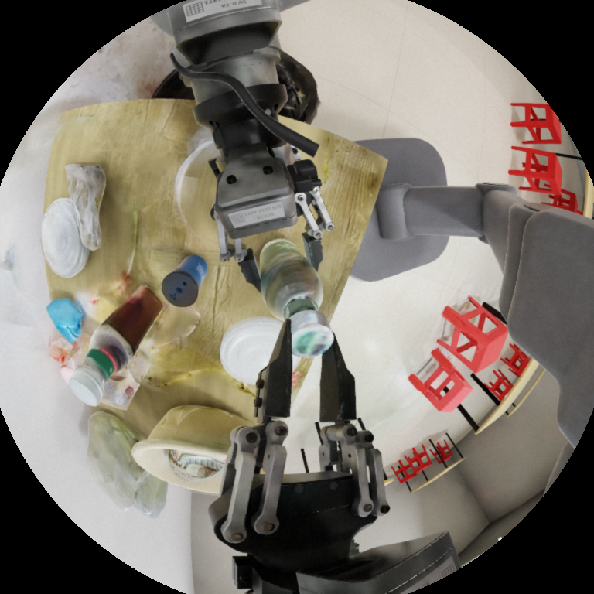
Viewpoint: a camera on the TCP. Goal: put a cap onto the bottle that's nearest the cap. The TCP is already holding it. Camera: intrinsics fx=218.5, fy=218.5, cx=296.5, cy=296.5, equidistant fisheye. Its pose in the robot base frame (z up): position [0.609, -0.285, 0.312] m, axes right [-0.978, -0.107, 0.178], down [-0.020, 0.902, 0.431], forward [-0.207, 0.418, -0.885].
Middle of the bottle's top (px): [304, 320]
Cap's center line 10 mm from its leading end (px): [309, 338]
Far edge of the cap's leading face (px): [312, 341]
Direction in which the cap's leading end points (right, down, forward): [-0.11, -0.59, 0.80]
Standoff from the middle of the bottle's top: 1.31 cm
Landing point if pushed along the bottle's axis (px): [302, 317]

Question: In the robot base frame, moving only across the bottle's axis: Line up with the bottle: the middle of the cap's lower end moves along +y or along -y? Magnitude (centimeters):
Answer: 0.28 cm +y

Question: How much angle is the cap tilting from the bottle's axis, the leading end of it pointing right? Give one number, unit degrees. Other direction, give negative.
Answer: 7

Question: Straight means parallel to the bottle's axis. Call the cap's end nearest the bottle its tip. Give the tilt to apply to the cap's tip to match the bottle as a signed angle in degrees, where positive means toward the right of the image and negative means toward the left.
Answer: -7°

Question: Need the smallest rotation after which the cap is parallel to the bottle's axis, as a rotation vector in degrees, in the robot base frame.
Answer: [11, -3, 0]

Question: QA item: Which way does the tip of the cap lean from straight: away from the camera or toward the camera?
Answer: The tip leans 9° toward the camera.

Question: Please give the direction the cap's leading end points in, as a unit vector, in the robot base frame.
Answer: [-0.04, -0.19, -0.98]

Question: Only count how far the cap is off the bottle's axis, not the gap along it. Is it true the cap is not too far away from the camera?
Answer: Yes

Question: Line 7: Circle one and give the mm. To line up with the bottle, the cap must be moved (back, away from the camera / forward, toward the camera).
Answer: Back, away from the camera, 3.1 mm

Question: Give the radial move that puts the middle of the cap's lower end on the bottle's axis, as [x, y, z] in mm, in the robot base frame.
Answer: [-1.5, 2.8, 0.0]
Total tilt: 11°
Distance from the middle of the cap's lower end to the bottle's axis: 0.31 cm
